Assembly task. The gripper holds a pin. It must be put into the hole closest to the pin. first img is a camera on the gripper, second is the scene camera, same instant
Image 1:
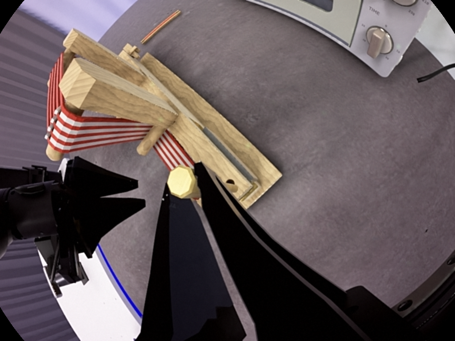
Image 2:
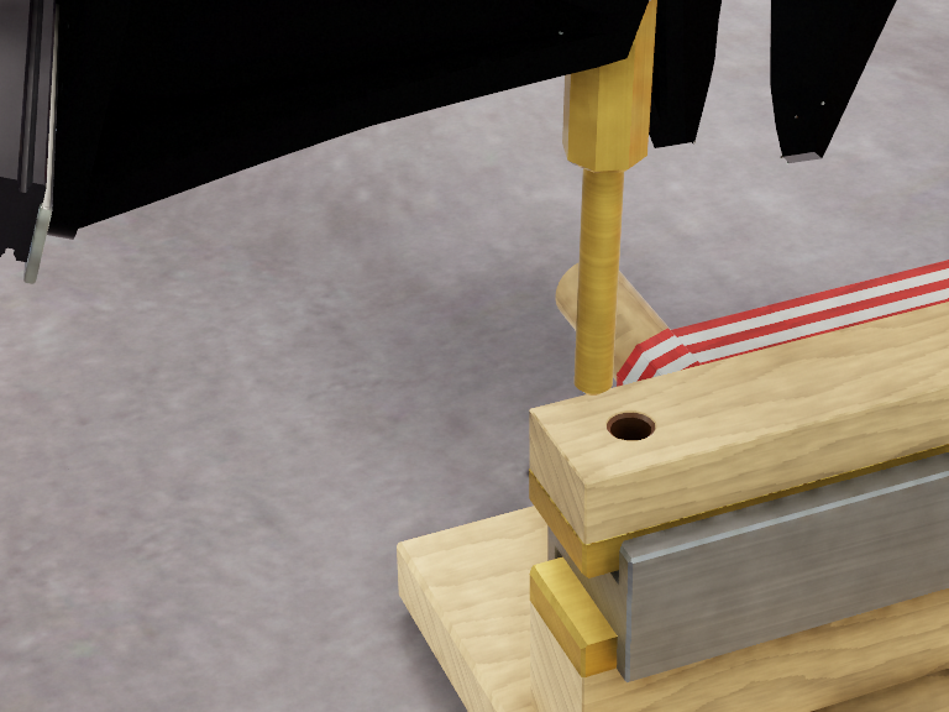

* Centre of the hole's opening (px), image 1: (230, 183)
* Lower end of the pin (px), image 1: (234, 188)
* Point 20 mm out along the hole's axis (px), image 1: (221, 182)
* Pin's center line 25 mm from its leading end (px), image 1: (224, 187)
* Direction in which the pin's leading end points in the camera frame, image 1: [0.30, 0.13, 0.95]
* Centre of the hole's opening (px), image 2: (631, 425)
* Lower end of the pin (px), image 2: (592, 389)
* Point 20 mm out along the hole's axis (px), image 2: (633, 320)
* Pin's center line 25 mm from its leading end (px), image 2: (599, 254)
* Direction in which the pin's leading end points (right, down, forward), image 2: [-0.01, 0.80, 0.59]
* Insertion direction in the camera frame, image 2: [0.02, 0.83, 0.56]
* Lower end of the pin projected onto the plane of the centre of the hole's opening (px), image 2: (592, 445)
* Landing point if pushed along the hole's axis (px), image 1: (238, 188)
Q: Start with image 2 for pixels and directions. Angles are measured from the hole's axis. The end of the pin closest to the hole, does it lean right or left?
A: It leans left.
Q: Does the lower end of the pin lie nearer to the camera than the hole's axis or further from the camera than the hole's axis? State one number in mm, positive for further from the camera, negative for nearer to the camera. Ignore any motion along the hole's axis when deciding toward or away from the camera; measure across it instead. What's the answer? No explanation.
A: -6
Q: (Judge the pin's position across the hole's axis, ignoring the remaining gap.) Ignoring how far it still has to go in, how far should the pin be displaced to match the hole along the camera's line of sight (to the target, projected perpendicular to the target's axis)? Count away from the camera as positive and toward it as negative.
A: +6 mm
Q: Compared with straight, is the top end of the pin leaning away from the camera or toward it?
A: Toward
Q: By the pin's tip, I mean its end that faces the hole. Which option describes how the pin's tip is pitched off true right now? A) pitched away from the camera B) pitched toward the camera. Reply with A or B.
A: A
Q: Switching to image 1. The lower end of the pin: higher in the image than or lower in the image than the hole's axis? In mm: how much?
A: 4 mm lower
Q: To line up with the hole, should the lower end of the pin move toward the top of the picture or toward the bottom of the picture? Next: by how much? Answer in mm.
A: 4 mm up
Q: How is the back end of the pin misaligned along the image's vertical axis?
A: Tilted up
